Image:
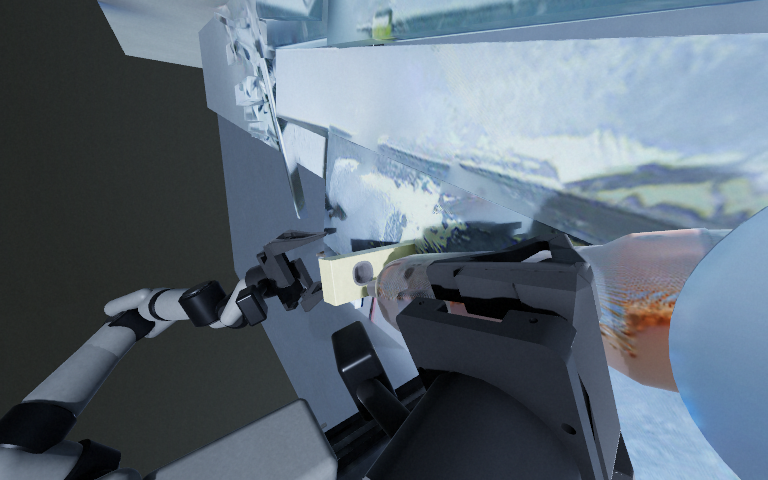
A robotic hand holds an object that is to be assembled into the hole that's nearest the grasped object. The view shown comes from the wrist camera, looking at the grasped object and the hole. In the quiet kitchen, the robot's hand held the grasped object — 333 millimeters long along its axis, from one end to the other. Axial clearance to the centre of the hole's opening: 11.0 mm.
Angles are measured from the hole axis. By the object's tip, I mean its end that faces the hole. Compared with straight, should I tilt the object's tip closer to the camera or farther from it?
Farther from the camera.

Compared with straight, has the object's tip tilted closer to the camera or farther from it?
Closer to the camera.

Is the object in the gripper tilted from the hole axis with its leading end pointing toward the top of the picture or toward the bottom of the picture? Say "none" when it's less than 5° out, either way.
down

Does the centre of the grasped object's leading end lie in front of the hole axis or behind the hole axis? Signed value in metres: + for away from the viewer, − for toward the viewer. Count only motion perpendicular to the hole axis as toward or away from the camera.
0.0087

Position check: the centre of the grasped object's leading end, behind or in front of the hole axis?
behind

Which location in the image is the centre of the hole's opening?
(363, 273)

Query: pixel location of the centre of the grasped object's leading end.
(373, 288)

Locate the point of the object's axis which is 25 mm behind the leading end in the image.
(390, 289)

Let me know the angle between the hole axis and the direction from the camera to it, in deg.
33°

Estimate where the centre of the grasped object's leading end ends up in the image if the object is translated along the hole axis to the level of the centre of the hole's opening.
(367, 286)

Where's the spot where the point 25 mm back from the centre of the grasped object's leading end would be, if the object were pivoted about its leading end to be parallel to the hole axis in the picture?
(388, 292)
